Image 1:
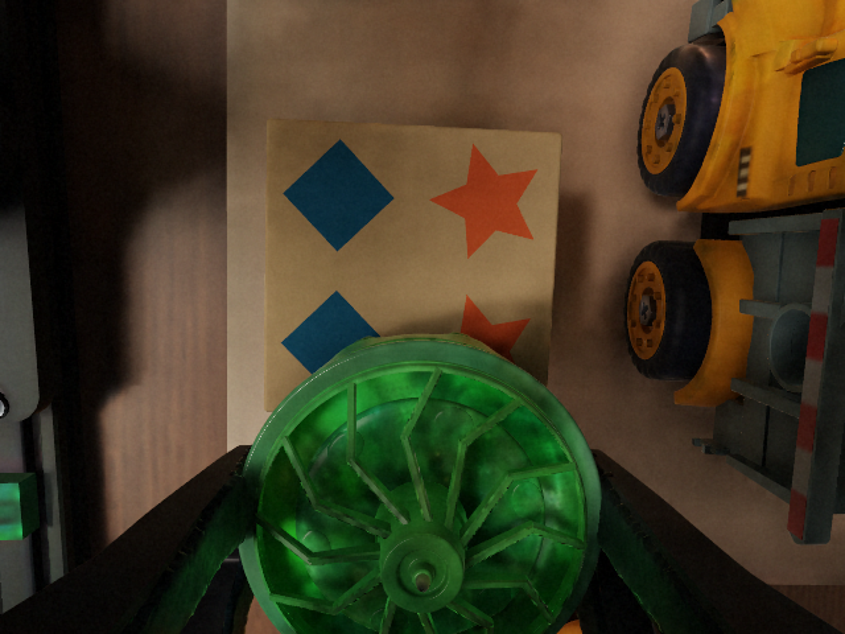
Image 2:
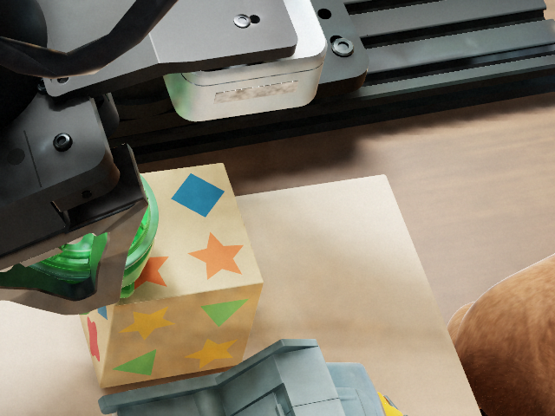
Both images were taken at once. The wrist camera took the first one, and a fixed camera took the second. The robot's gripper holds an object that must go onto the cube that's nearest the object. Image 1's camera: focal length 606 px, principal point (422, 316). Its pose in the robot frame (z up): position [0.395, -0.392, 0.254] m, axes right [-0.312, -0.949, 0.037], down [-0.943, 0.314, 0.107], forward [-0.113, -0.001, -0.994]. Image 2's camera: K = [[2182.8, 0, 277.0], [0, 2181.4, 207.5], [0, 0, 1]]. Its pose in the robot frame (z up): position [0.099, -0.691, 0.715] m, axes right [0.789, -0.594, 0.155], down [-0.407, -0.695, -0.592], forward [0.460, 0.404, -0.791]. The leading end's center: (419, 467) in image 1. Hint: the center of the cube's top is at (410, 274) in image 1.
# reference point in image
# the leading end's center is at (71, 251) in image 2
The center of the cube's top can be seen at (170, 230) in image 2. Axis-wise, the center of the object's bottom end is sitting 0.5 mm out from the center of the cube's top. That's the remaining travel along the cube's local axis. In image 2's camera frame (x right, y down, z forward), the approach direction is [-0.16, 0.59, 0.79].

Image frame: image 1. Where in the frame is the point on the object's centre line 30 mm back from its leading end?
(421, 555)
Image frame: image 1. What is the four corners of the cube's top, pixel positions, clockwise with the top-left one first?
(263, 115), (566, 129), (548, 422), (260, 414)
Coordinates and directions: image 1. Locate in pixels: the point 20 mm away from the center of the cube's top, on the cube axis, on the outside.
(413, 279)
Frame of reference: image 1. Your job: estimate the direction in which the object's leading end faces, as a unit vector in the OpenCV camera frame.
[-0.02, -0.12, 0.99]
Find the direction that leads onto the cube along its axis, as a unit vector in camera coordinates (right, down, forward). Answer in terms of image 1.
[-0.04, -0.11, 0.99]
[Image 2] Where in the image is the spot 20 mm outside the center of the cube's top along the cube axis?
(178, 193)
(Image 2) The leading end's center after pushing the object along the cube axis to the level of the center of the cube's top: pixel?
(71, 252)
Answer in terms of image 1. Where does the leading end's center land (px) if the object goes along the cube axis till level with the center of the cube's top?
(418, 466)
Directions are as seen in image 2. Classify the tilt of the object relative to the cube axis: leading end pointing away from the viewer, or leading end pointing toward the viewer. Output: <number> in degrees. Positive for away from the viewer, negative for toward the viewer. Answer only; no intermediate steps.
-1
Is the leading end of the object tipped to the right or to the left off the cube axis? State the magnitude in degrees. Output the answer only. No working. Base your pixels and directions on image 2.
Right, 1°
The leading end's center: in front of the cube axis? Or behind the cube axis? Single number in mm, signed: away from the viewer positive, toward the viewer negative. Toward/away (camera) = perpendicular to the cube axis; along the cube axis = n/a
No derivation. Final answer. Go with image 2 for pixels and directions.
-14.9
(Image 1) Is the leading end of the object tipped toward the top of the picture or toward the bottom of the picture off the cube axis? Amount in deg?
Up, 1°
